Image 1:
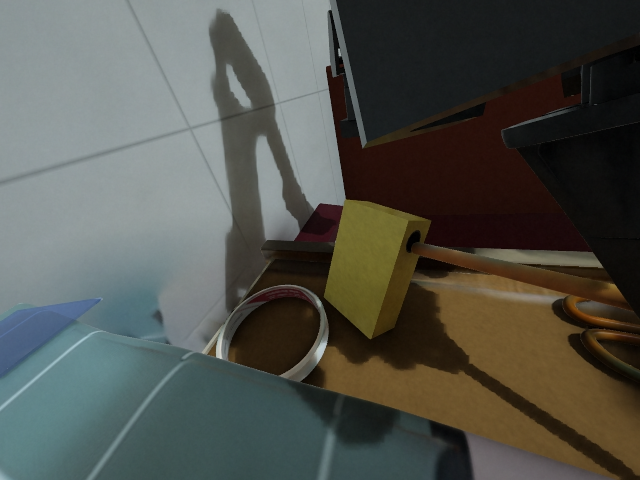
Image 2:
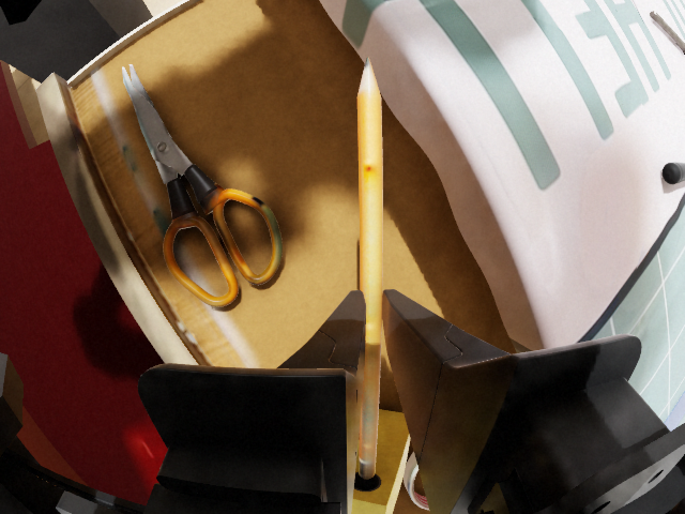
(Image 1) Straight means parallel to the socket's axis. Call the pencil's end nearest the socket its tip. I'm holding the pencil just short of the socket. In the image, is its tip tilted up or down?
Down
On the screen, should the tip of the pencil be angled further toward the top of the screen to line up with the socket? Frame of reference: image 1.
Yes
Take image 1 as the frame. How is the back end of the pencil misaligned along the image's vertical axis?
Tilted up
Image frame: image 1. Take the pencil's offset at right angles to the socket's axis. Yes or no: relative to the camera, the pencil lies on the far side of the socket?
Yes
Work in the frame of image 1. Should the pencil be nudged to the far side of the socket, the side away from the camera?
No
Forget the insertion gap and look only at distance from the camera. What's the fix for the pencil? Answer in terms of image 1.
Move it toward the camera.
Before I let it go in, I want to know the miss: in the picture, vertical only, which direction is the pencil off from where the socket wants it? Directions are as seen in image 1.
Down
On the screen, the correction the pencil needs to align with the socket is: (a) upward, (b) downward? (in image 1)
(a) upward
